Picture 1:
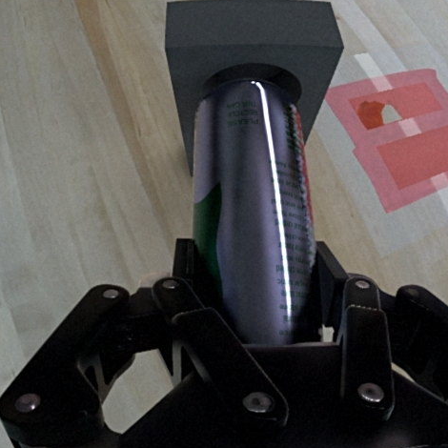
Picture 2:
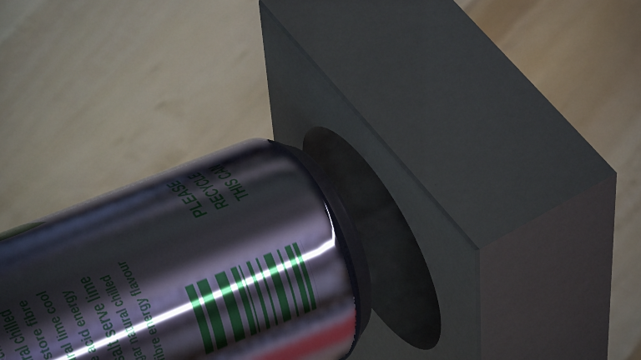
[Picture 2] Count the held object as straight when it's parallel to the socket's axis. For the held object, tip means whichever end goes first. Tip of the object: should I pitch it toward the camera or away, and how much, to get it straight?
Toward, 6°
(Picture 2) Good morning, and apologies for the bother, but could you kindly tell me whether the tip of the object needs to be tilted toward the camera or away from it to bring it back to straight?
Toward
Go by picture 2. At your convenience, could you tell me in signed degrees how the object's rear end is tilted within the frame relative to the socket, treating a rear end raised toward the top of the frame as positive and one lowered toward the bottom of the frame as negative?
+6°
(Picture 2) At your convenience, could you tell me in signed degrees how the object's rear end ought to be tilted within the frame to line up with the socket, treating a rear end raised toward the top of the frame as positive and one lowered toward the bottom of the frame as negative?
-6°
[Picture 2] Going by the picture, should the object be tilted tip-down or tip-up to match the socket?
tip-up
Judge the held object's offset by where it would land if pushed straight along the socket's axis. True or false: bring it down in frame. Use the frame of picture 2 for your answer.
True
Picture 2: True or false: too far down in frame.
False
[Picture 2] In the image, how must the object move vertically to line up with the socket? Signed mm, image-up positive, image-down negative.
-5 mm
